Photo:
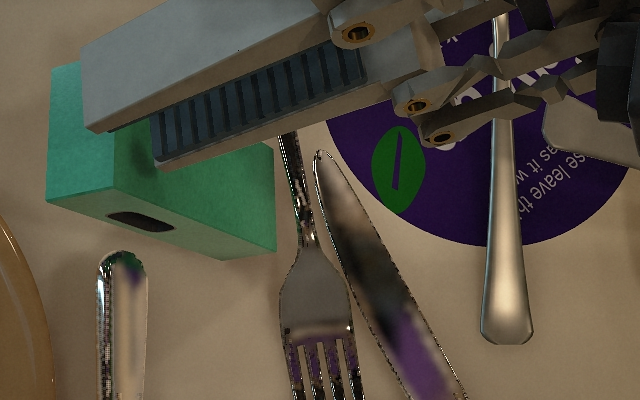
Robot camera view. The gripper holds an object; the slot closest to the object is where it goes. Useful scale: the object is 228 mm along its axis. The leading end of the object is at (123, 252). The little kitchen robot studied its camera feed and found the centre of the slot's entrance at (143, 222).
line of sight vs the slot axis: 74.7°
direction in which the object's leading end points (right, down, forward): [-0.04, -0.96, 0.27]
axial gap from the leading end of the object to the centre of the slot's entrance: 7 mm
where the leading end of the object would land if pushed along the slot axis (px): (124, 228)
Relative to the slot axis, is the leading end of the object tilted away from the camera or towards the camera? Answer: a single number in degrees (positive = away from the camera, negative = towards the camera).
-1.1
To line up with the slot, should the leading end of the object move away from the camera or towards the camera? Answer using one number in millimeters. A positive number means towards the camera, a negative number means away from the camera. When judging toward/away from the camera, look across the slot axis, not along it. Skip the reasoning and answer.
6
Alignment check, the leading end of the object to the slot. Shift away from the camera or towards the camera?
towards
